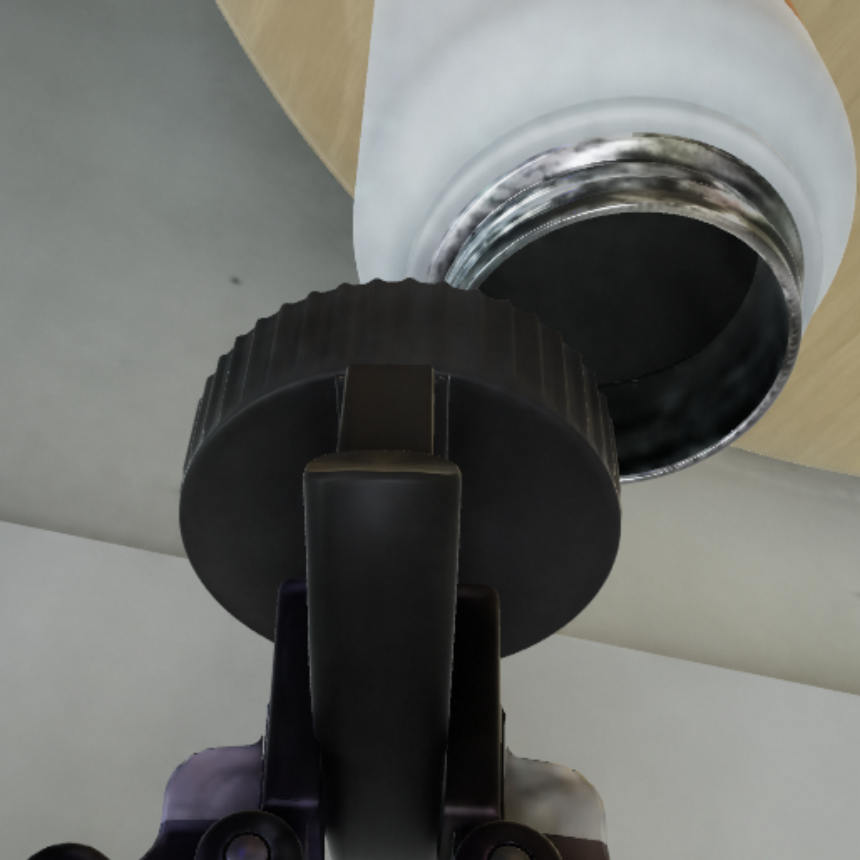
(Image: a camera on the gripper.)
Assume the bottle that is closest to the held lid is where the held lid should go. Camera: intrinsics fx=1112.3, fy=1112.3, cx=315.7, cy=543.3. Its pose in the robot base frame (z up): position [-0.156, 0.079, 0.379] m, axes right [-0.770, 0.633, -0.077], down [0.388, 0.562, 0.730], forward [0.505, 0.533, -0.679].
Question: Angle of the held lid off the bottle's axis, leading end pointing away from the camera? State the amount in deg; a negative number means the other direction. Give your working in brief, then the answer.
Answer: If it were straight, the held lid would be seen about 42° from end-on
It's seen about 42° from end-on
Its rear end leans 42 - 42 = 0°
So: 0
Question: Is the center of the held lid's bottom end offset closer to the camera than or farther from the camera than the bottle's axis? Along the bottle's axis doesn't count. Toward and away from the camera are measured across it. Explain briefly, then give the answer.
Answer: Leading end at (400, 453), bottle at (616, 361)
Gap along the axis ≈ 11.3 mm
Pushed straight on, it lands at (401, 409)
Its miss has a component of 29.8 px farther from the camera
Scale that way ≈ 4.65 px/mm
Offset = 29.8 / 4.65 = 6.4 mm
So: Farther
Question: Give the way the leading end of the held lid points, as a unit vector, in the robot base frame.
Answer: [0.00, 0.01, -1.00]
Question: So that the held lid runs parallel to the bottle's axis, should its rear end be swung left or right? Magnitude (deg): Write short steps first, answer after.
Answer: Leading end at (400, 453)
50 mm back along its center line: (388, 701)
If it were straight, that would be at (390, 701)
The difference has a component of 2.6 px left
At about 7.32 px/mm, that's 2.6 / 7.32 = 0.4 mm
Its rear end leans asin(0.4 / 50) = 0° that way
So: 0 deg
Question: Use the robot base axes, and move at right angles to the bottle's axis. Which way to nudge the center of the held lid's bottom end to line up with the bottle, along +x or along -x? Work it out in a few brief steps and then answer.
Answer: Move right ≈ 35.9 mm, along [-0.87, 0.49, 0.00]
Move farther from the camera ≈ -6.4 mm, along [0.49, 0.87, 0.00]
x: 35.9 × -0.87 + -6.4 × 0.49 = -34.4 mm
So: -x
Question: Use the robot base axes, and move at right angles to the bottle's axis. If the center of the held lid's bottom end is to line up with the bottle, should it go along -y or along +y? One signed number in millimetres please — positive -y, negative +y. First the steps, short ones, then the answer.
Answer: Move right ≈ 35.9 mm, along [-0.87, 0.49, 0.00]
Move farther from the camera ≈ -6.4 mm, along [0.49, 0.87, 0.00]
y: 35.9 × 0.49 + -6.4 × 0.87 = 12.0 mm
So: -12.0
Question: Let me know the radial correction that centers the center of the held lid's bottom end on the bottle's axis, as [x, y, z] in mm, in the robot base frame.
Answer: [-34.4, 12.2, 0.0]
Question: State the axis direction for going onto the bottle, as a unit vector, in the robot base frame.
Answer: [0.00, 0.00, -1.00]
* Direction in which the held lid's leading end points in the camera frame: [0.08, -0.73, 0.68]
